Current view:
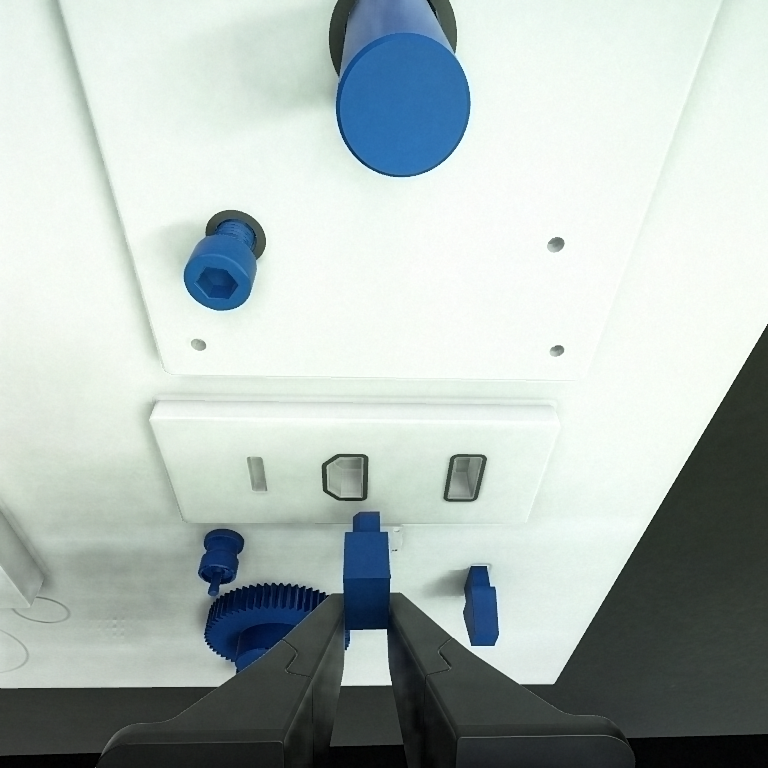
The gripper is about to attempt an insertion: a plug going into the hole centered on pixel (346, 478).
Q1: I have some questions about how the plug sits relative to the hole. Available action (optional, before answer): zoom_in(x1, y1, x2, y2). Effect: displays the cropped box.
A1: zoom_in(260, 420, 530, 690)
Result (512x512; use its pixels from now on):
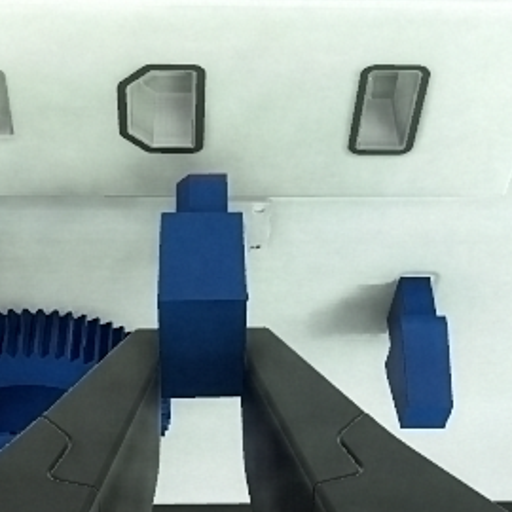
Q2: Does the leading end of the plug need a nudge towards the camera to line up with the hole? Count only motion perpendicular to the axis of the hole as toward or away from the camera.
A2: Yes
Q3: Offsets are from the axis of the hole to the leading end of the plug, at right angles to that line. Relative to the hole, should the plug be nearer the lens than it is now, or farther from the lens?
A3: Nearer
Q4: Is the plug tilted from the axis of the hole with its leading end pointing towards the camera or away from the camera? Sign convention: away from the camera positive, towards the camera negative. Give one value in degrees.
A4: 10
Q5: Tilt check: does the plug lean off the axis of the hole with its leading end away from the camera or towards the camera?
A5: Away
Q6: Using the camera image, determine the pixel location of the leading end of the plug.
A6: [201, 211]
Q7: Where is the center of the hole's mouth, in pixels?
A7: [163, 111]
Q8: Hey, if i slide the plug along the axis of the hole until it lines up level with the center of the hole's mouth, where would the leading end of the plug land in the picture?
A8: [201, 147]
